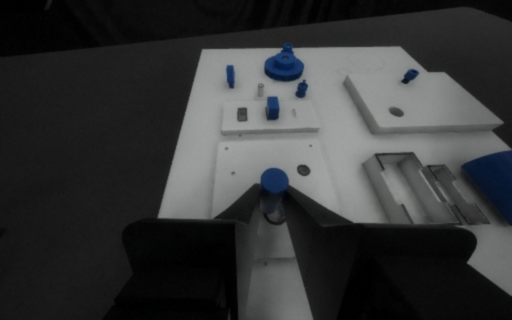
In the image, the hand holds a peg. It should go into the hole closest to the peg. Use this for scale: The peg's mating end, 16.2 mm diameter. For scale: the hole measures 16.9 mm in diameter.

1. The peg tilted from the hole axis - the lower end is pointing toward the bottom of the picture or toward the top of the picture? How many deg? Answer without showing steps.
1° down

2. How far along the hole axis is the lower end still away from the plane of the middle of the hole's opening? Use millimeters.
Unclear when looking along the axis: probably 1 to 16 mm. A look from the side would settle it.

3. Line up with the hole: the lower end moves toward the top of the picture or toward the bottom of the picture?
Down

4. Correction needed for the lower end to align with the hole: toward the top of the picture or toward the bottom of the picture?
Down

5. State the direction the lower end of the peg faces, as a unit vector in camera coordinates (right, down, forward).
[0.00, 0.53, 0.85]

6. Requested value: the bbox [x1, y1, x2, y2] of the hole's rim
[265, 201, 286, 222]

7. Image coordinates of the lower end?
(268,204)

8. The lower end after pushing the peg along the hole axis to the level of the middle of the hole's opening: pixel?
(268,205)

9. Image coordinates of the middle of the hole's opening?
(275,211)
